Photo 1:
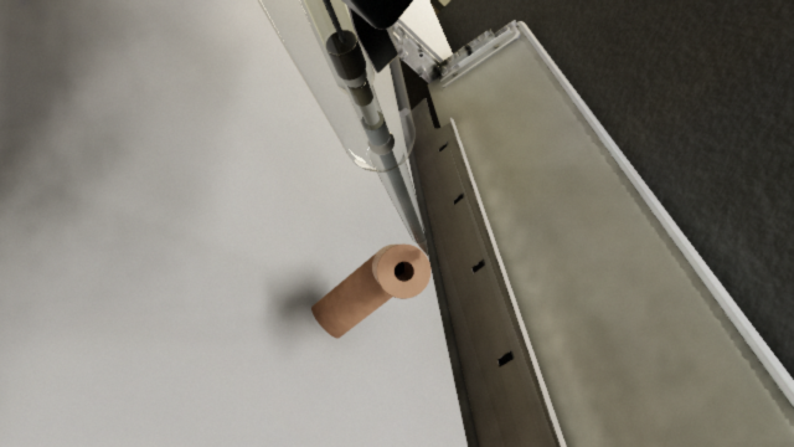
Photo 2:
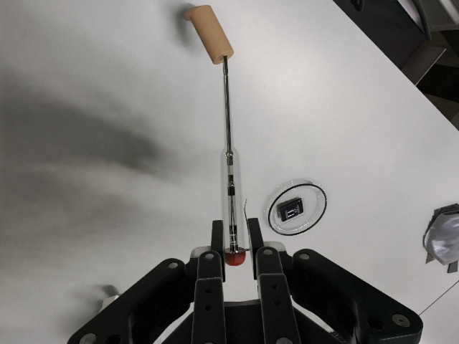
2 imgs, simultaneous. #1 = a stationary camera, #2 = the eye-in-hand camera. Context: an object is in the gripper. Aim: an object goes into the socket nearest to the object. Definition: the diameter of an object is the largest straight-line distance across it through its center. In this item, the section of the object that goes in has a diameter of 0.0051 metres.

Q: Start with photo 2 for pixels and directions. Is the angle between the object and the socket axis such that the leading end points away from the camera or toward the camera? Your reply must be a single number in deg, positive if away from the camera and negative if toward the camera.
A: 6

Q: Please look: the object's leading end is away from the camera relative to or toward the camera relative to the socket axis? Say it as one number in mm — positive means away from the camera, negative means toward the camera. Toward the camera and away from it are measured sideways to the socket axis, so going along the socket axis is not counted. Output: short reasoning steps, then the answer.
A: Leading end at (224, 56), socket at (223, 57)
Gap along the axis ≈ 2.0 mm
Pushed straight in, it lands at (223, 53)
Its miss has a component of 4.1 px toward the camera
Scale that way ≈ 0.48 px/mm
Offset = 4.1 / 0.48 = 8.5 mm
Answer: -8.5

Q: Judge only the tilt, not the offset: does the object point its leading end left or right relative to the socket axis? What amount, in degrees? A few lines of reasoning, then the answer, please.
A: Leading end at (224, 56)
50 mm back along its center line: (228, 130)
If it were straight, that would be at (259, 122)
The difference has a component of 30.6 px left
At about 1.49 px/mm, that's 30.6 / 1.49 = 20.5 mm
Its back end leans asin(20.5 / 50) = 24° that way, so its leading end points right
Answer: Right, 24°
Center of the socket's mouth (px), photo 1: (404, 271)
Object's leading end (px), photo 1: (425, 252)
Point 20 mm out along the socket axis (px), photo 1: (411, 275)
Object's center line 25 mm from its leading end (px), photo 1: (413, 221)
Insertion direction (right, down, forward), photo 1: [-0.09, 0.04, 1.00]
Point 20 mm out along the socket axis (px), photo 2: (236, 83)
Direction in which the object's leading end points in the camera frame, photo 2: [-0.05, -1.00, -0.02]
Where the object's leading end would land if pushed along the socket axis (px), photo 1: (424, 252)
